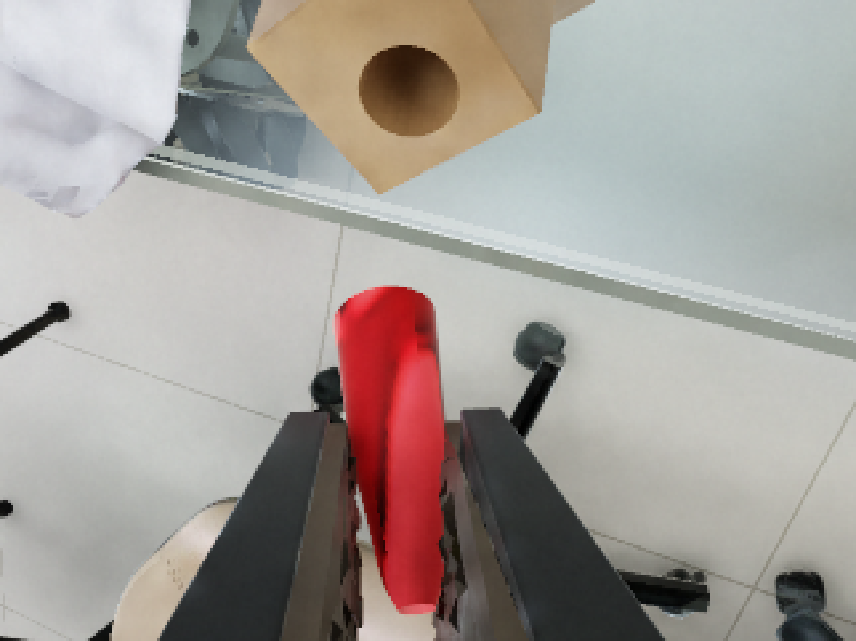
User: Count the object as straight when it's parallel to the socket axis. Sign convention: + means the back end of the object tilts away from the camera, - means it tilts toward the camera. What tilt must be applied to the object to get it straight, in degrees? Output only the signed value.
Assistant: +3
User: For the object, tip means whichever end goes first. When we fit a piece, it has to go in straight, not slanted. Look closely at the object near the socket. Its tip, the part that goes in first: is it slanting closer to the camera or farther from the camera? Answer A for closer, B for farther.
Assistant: B
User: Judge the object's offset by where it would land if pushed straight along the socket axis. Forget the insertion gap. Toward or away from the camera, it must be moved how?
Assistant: Toward the camera
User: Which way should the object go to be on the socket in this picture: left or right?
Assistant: left
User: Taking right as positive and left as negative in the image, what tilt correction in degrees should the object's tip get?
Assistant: 14°
